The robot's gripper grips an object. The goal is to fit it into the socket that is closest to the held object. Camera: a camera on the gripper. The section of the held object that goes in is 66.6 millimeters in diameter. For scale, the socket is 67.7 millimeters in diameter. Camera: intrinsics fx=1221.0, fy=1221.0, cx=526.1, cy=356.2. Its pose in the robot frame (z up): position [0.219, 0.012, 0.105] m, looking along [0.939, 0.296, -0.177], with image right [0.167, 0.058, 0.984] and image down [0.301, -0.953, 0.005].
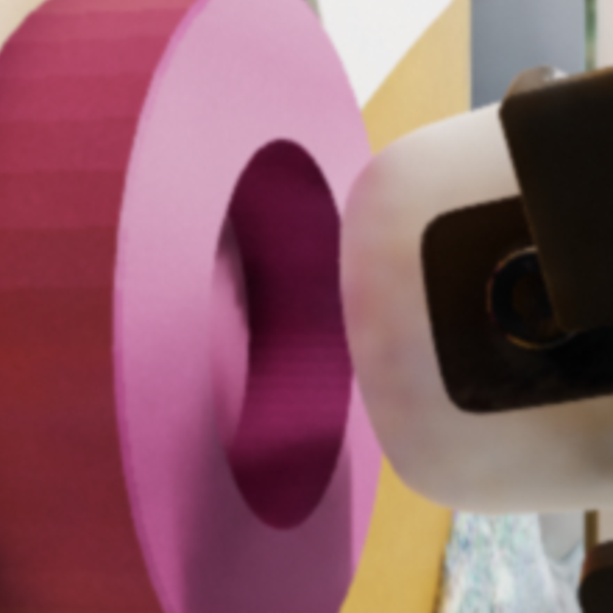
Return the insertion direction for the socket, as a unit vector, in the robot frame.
[0.00, 0.00, -1.00]

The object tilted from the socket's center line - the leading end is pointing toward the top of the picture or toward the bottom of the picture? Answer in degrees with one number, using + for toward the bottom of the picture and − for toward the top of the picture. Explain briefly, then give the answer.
Leading end at [397, 333]
20 mm back along its center line: [512, 312]
If it were straight, that would be at [514, 333]
The difference has a component of 20.9 px toward the top of the picture
At about 6.08 px/mm, that's 20.9 / 6.08 = 3.4 mm
Its tail end leans asin(3.4 / 20) = 10° that way, so its leading end points toward the bottom of the picture
Answer: 10

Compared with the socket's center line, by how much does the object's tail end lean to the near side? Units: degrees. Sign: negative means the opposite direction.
1

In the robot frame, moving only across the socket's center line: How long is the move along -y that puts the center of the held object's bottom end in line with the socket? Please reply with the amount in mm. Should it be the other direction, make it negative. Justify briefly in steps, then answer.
Move toward the bottom of the picture ≈ 0.3 mm, along [0.32, -0.95, 0.00]
Move to the far side ≈ 5.6 mm, along [0.95, 0.32, 0.00]
y: 0.3 × -0.95 + 5.6 × 0.32 = 1.5 mm
Answer: -1.5

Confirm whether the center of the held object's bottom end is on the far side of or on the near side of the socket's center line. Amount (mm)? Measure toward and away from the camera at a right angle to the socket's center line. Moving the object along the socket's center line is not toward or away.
near side, 5.6 mm

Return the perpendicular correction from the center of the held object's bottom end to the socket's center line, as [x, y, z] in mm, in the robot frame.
[5.4, 1.5, 0.0]

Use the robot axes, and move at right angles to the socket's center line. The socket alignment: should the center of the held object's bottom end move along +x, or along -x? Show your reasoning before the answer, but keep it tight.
Move toward the bottom of the picture ≈ 0.3 mm, along [0.32, -0.95, 0.00]
Move to the far side ≈ 5.6 mm, along [0.95, 0.32, 0.00]
x: 0.3 × 0.32 + 5.6 × 0.95 = 5.4 mm
Answer: +x

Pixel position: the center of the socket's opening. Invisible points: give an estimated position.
[293, 335]

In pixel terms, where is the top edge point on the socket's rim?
[293, 140]

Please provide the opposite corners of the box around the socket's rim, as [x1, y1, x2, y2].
[209, 139, 354, 530]

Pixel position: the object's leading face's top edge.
[369, 170]

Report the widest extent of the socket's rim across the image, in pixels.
391 px

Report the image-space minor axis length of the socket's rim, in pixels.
145 px

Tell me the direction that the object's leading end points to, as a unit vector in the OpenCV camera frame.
[-0.97, 0.17, 0.19]

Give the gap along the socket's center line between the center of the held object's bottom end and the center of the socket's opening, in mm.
20.5 mm

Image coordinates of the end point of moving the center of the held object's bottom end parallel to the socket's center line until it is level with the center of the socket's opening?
[281, 333]
